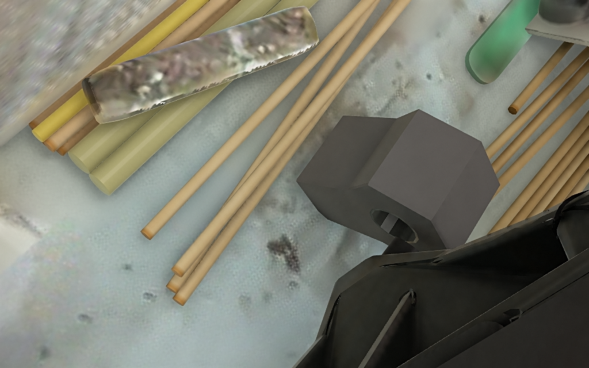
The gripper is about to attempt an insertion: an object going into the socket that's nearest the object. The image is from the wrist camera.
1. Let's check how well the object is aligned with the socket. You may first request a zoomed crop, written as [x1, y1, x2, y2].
[350, 150, 510, 310]
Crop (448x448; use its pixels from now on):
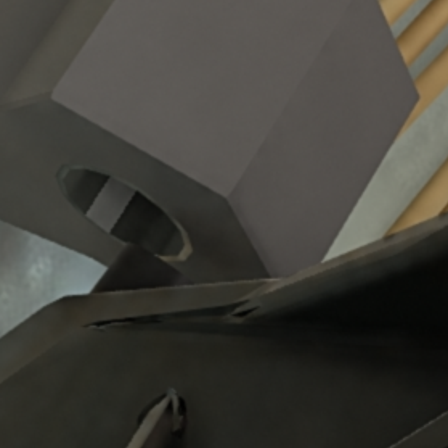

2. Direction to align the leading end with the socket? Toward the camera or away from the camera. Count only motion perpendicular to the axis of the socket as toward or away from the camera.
Away

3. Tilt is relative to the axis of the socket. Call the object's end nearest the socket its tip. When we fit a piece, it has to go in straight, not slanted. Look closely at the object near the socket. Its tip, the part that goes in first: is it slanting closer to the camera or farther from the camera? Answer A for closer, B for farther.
A

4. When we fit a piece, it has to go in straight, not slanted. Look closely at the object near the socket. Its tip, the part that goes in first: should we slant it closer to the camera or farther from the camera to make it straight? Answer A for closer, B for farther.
B

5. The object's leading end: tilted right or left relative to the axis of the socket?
Right

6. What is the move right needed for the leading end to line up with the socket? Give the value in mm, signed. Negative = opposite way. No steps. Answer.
-7
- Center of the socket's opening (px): [123, 212]
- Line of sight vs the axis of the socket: 69 degrees
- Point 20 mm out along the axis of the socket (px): [3, 398]
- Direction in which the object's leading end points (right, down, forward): [0.62, -0.78, 0.12]
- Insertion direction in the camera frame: [0.56, -0.76, 0.33]
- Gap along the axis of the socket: 4 mm
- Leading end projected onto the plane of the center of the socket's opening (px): [199, 242]
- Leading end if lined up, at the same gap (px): [99, 249]
